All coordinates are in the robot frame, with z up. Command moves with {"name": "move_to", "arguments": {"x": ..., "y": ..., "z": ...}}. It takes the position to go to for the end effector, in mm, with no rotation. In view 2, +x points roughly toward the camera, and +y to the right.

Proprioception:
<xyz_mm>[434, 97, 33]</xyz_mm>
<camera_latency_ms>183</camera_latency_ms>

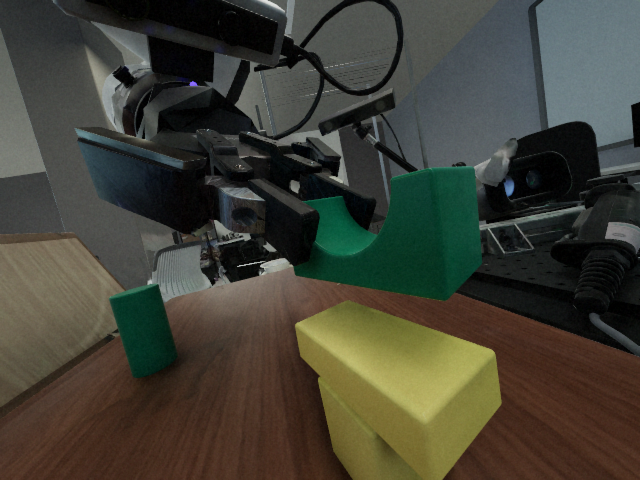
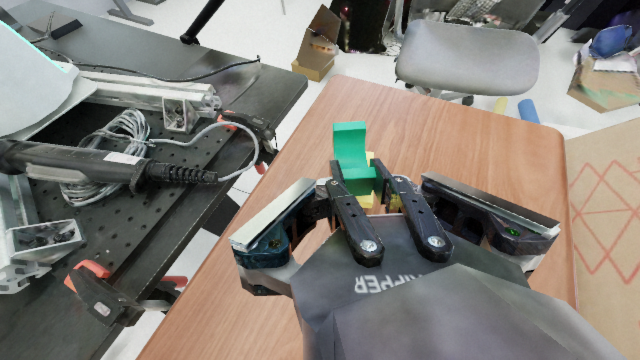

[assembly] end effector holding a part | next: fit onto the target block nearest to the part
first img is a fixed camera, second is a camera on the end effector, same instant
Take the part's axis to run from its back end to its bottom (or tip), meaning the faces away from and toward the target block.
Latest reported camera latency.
183 ms

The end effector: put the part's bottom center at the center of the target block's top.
{"name": "move_to", "arguments": {"x": 430, "y": 108, "z": 16}}

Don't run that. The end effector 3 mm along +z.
{"name": "move_to", "arguments": {"x": 434, "y": 97, "z": 36}}
